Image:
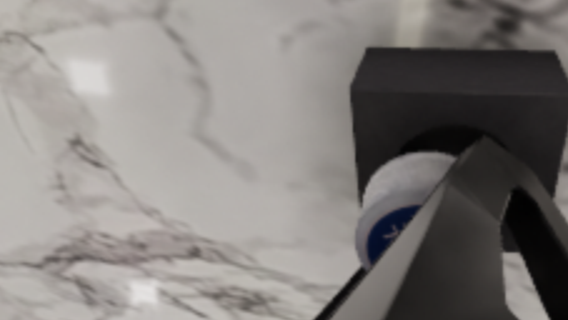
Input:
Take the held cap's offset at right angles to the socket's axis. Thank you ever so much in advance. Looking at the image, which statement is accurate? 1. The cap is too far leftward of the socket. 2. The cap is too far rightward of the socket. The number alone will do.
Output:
1
